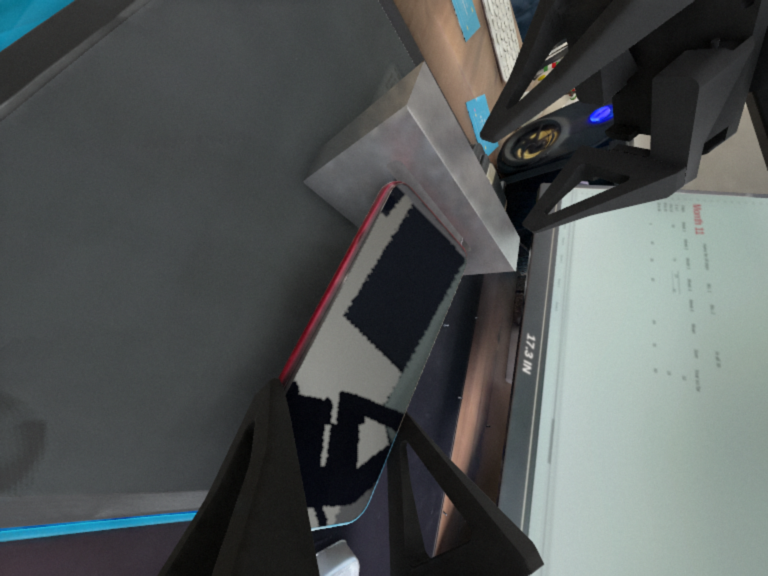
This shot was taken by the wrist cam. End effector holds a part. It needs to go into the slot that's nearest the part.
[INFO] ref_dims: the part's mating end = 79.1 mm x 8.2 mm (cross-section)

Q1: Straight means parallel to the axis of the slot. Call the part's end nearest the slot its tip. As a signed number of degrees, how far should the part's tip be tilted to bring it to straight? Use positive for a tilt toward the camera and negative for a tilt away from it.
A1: -8°
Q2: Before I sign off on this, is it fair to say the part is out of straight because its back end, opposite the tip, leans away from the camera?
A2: Yes
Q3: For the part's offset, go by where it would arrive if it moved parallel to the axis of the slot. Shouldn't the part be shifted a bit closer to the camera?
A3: Yes
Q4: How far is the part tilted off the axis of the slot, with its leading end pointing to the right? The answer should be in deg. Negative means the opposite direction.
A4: 8
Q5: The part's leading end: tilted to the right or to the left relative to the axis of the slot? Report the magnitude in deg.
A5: right, 8 deg
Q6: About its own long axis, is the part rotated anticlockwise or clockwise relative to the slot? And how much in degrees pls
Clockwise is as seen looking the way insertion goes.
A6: anticlockwise, 2 deg
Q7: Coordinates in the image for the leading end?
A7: (436, 219)
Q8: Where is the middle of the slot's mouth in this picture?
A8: (435, 214)
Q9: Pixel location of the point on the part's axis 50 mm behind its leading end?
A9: (401, 297)
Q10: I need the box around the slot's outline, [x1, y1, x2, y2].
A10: [384, 157, 472, 252]
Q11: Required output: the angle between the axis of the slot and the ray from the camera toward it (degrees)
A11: 52 deg
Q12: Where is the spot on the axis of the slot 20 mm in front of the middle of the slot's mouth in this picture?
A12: (427, 244)
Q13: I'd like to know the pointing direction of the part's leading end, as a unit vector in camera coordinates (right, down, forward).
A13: [0.42, -0.89, 0.18]
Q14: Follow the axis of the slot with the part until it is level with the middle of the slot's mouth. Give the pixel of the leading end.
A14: (437, 218)
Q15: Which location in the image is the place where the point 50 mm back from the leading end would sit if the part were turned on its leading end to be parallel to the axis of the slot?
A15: (415, 298)
